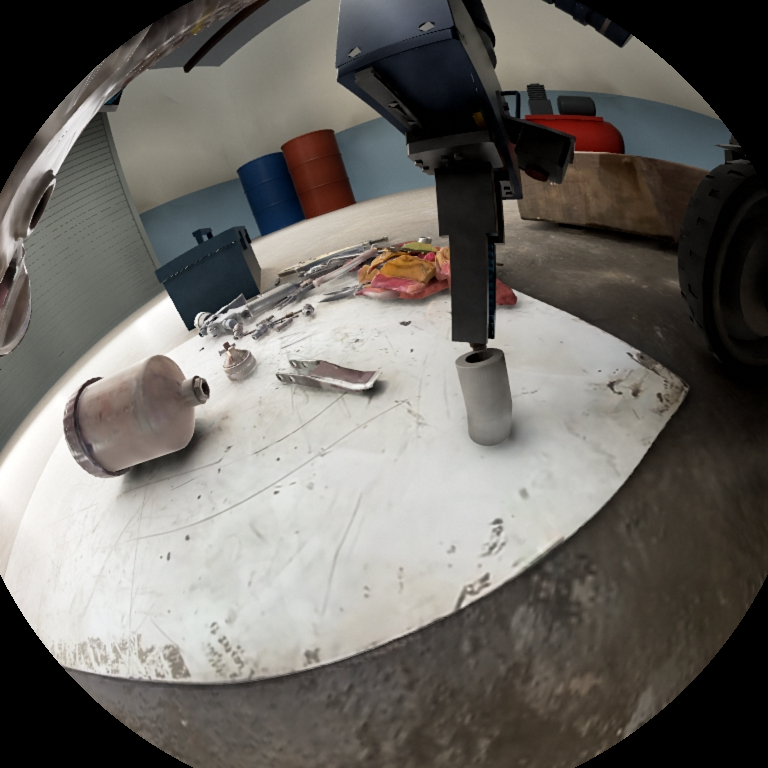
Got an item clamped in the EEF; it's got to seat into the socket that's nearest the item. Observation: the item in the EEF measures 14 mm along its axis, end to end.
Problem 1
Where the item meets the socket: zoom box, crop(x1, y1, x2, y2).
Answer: crop(440, 310, 540, 410)
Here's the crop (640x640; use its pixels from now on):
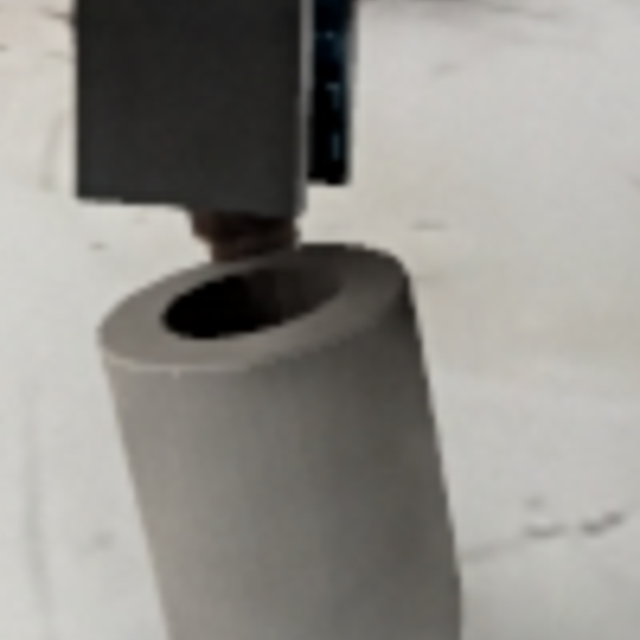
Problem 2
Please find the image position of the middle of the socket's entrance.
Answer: (251, 300)
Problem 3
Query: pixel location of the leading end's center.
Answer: (256, 253)
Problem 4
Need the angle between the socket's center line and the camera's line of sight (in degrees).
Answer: 71°
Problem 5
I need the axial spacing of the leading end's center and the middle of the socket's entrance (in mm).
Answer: 2.0 mm
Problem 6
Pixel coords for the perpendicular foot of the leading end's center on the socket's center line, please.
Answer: (245, 275)
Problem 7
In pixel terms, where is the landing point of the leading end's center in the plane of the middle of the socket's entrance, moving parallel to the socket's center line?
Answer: (261, 276)
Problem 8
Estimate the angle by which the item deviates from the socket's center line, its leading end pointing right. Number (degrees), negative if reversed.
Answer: 3
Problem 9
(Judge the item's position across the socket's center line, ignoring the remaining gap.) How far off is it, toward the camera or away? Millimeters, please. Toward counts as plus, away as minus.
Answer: -5.0 mm
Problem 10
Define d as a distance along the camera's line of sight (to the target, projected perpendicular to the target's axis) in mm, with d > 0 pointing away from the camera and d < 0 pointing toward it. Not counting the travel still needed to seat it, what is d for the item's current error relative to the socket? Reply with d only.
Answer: 5.0
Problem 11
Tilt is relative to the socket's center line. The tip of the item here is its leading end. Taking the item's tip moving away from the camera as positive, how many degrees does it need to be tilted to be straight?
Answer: 13°
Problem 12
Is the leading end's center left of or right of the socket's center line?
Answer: Right
